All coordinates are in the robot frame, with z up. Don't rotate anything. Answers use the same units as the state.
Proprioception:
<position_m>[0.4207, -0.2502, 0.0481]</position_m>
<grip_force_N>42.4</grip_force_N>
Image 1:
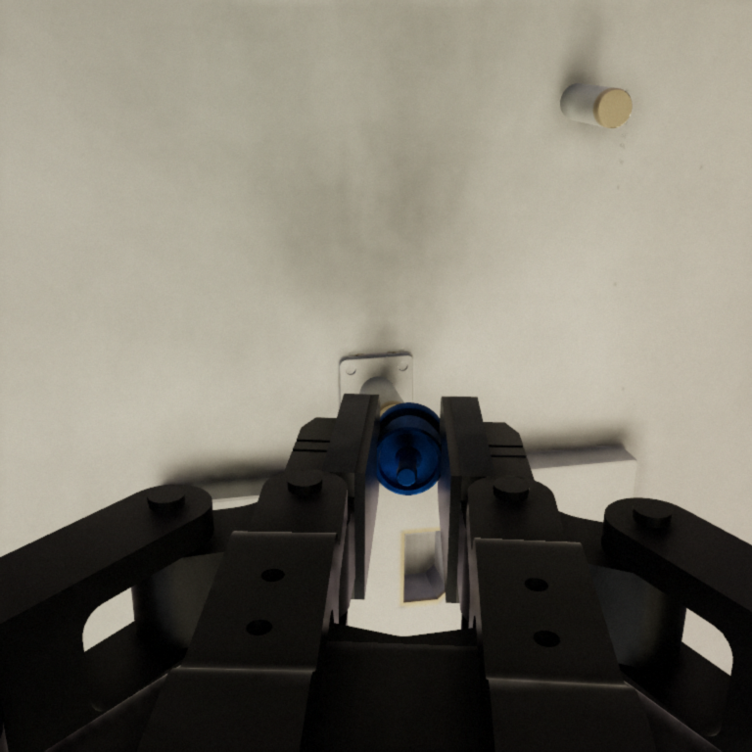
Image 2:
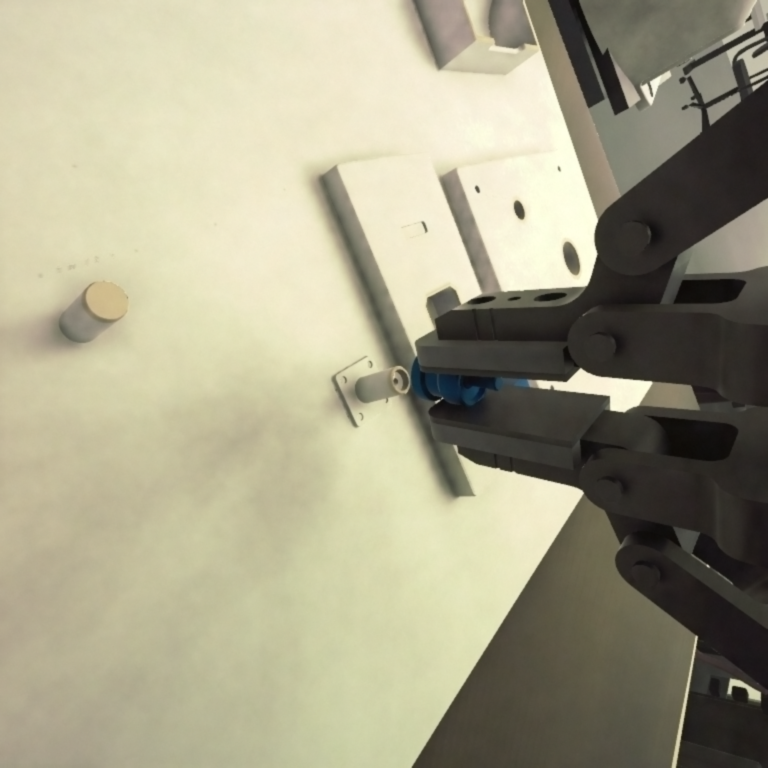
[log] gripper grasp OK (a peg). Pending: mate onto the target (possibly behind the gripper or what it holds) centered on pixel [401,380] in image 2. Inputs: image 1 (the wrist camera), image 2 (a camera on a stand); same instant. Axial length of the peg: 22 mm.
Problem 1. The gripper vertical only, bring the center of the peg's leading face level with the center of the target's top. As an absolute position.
[0.4207, -0.2502, 0.0363]
